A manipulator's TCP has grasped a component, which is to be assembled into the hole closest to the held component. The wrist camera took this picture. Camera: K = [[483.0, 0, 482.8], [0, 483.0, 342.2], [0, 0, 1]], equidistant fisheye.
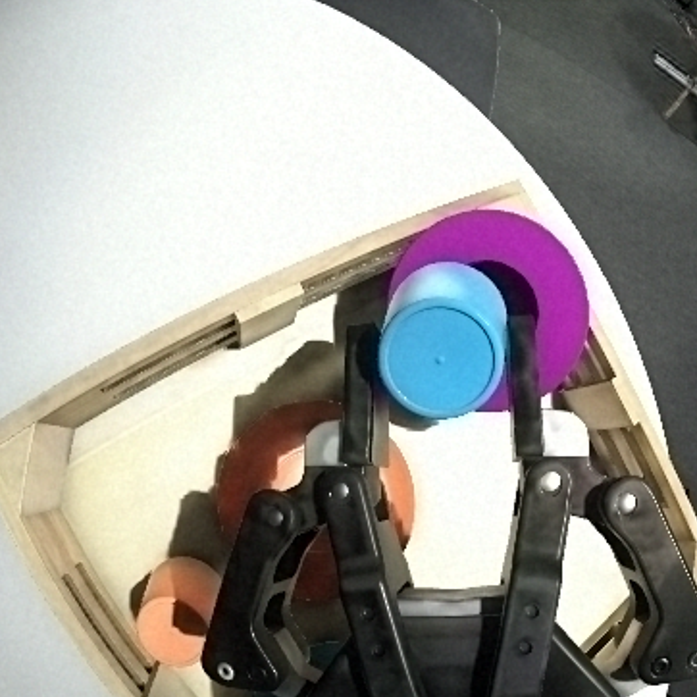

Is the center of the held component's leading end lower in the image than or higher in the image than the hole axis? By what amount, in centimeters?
higher, 0.05 cm

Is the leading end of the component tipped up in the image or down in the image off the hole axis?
up

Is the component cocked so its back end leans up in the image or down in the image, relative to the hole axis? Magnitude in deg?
down, 3 deg

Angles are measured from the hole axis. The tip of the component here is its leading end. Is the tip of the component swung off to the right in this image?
No.

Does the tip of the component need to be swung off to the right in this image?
Yes.

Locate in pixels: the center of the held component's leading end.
(447,321)

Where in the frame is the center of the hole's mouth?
(485,313)

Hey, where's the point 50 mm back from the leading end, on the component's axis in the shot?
(440,357)

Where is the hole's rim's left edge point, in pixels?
(433,312)

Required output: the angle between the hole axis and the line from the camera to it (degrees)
9 deg

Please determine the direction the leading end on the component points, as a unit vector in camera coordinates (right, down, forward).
[-0.04, -0.22, 0.98]

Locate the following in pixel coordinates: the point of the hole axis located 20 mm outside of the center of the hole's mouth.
(479,318)

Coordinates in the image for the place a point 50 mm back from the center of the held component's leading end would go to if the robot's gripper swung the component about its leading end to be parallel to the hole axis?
(407,346)
